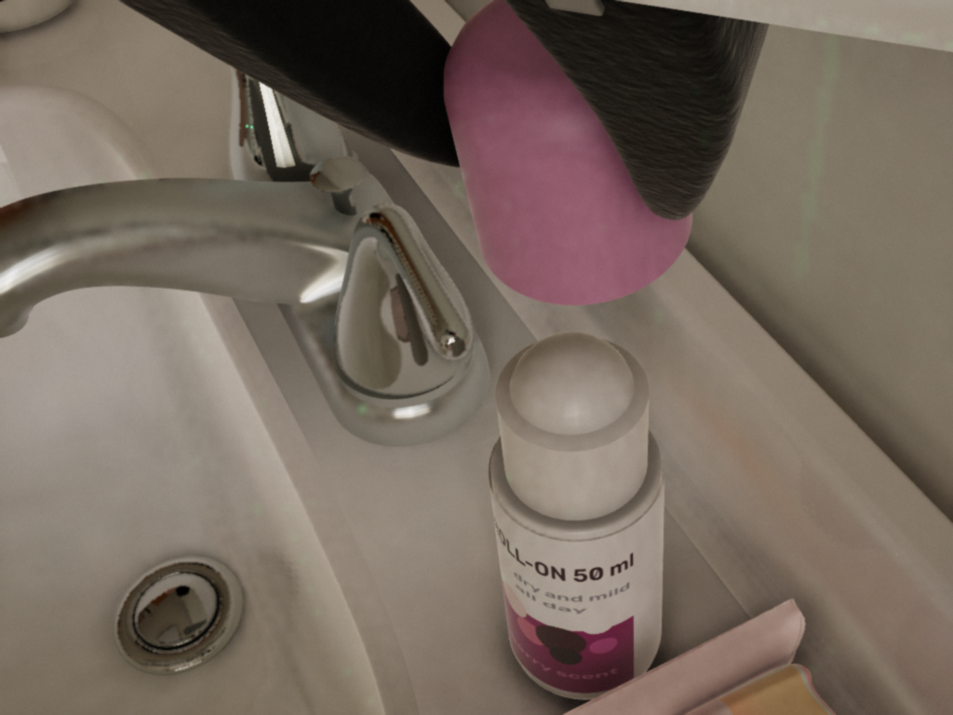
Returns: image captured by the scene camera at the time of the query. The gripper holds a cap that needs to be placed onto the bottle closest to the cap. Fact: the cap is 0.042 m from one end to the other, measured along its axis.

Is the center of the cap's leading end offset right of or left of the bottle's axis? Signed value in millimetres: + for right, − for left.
3.6
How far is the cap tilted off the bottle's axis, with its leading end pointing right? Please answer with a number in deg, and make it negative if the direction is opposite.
5
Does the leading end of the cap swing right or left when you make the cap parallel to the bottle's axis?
Left
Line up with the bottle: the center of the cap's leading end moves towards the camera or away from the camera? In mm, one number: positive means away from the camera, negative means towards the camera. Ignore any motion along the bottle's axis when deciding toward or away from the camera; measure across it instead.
-1.1
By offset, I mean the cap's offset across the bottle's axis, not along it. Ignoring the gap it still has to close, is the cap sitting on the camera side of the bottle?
No
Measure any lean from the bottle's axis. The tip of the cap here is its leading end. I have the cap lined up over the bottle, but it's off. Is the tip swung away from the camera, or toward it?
Away from the camera.
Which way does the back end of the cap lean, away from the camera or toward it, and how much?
Toward the camera, 5 degrees.
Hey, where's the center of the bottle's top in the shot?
(569, 352)
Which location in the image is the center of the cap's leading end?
(583, 223)
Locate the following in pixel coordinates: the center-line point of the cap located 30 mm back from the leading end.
(563, 88)
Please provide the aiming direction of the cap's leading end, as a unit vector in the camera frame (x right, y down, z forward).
[0.18, 0.60, 0.78]
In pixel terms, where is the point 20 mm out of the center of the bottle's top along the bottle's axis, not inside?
(565, 277)
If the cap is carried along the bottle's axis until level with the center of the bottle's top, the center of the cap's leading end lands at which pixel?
(588, 346)
